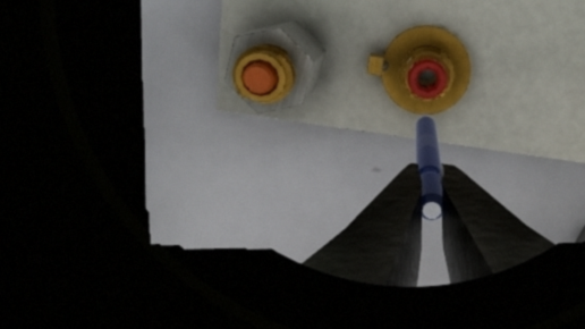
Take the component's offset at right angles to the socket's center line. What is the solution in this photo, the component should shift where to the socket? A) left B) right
B
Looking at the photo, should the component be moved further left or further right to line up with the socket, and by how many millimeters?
Further right, 1.9 mm
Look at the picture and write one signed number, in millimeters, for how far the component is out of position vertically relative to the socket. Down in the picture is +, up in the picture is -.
+9.6 mm
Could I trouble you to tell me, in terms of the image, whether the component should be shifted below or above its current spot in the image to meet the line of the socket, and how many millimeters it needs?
Above, 9.6 mm
